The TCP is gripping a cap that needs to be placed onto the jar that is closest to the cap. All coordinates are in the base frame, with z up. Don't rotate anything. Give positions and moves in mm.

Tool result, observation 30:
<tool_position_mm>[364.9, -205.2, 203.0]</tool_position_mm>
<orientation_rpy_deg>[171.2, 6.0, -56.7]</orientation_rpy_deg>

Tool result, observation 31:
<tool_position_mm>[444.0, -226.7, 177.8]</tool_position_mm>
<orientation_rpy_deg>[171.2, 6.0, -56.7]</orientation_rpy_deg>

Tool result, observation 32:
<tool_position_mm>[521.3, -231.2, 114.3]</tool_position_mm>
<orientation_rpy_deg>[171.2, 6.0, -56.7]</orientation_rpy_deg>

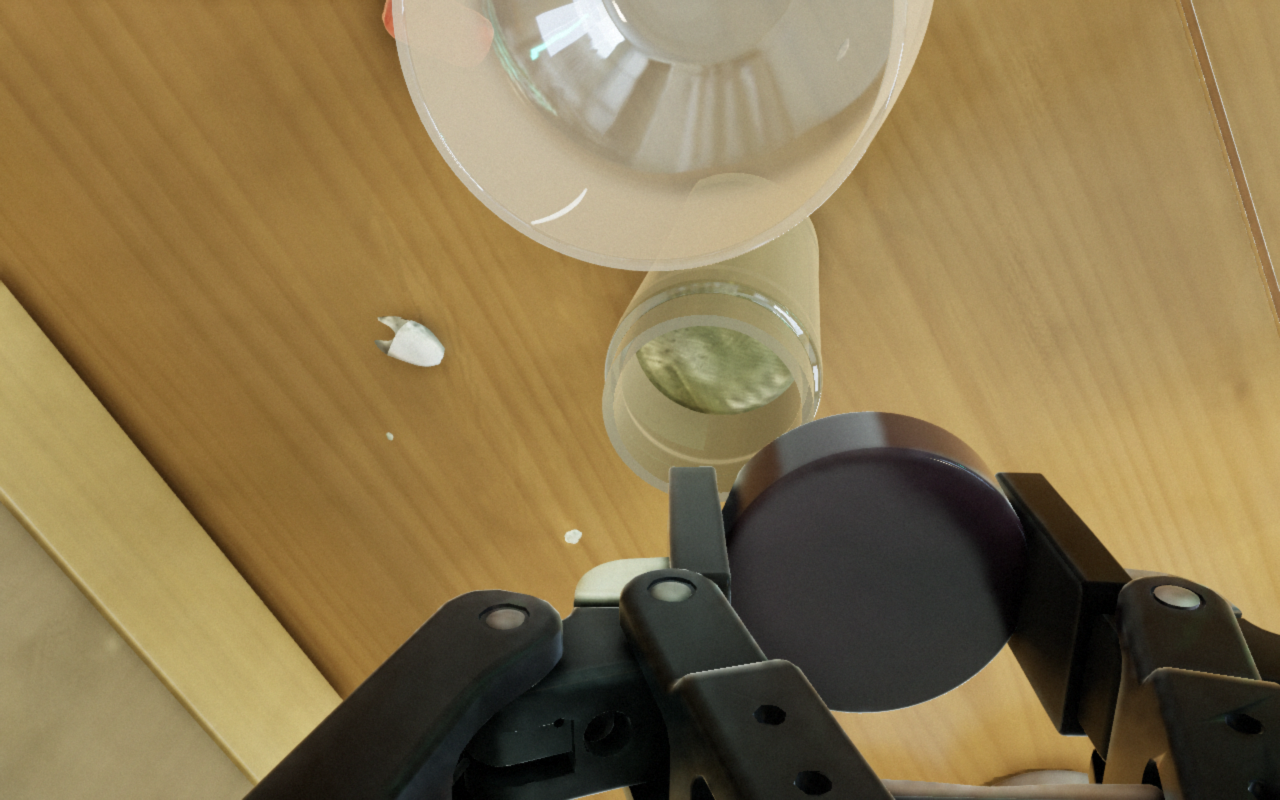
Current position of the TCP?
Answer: [521.3, -231.2, 114.3]
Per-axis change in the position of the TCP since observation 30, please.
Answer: [156.4, -26.0, -88.7]
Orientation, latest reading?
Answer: [171.2, 6.0, -56.7]
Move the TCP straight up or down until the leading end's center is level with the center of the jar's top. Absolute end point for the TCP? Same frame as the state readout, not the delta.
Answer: [521.3, -231.2, 78.4]
